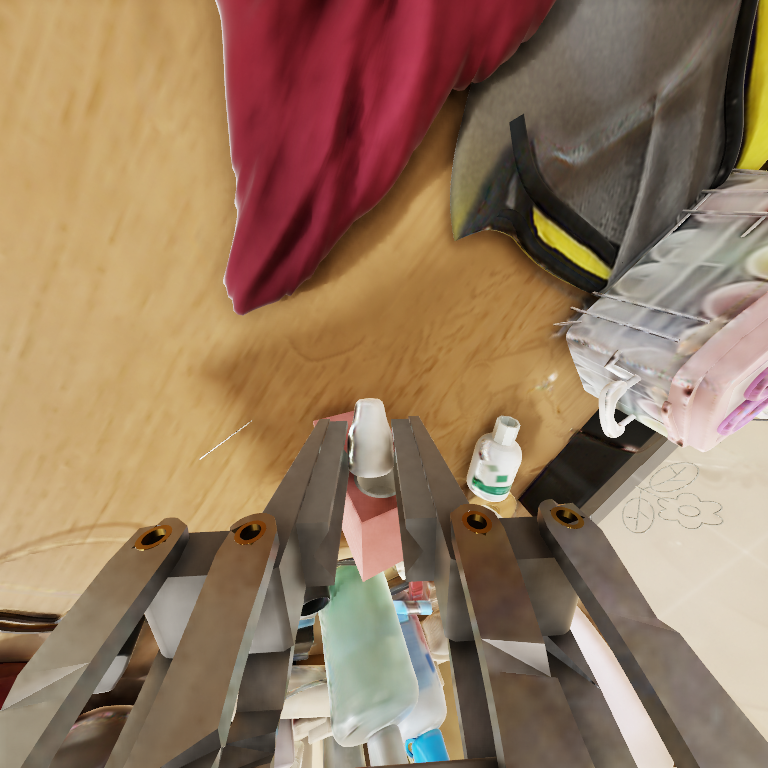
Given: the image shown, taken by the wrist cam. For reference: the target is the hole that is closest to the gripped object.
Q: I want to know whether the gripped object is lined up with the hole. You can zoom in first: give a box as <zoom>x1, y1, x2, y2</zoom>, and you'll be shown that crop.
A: <zoom>310, 380, 490, 560</zoom>
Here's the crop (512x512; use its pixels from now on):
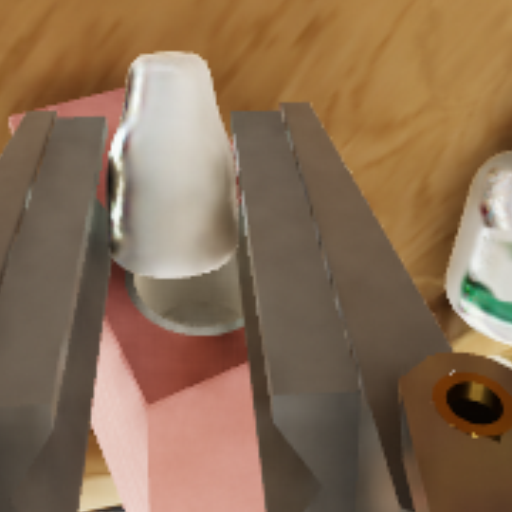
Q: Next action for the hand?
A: Tilt the gripped object's back end 22.4° toward the camera, pivoting on its leading end. Shift the gripped object 4.4 mm right. Then guide it straight in.
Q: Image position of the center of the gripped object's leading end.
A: (173, 254)
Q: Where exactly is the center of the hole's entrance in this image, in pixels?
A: (202, 272)
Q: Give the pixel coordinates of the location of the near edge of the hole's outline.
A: (202, 328)
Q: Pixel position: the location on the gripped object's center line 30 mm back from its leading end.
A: (171, 56)
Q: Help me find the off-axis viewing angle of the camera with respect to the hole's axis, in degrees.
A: 43.3°
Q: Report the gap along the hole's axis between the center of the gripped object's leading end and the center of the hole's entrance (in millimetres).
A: 4.0 mm
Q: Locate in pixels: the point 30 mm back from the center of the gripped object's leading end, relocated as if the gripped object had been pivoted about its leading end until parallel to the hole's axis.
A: (173, 87)
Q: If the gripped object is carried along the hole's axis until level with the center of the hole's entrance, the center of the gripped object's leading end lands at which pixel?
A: (173, 273)
